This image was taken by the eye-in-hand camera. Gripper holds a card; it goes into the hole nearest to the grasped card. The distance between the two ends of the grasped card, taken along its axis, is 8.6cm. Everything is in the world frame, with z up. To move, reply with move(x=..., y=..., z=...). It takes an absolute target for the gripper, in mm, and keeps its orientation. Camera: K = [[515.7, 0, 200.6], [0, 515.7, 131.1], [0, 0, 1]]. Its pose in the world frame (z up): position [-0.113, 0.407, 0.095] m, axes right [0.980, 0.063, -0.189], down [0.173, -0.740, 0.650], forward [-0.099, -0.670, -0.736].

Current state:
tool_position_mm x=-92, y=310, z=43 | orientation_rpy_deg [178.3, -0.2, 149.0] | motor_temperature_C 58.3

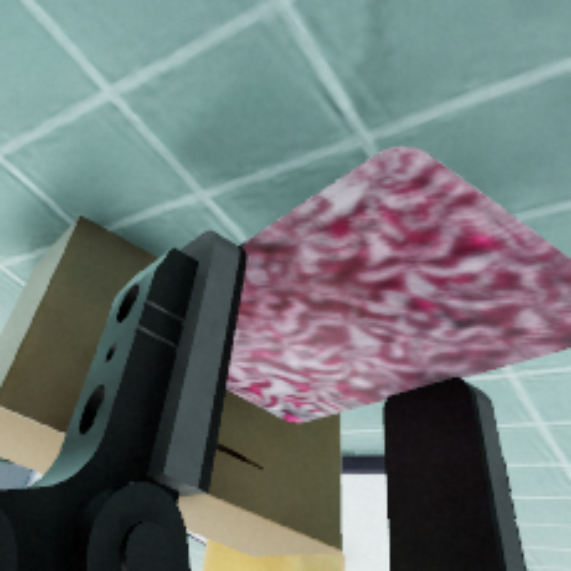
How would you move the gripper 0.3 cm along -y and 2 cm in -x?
move(x=-112, y=307, z=43)
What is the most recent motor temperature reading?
58.3 C
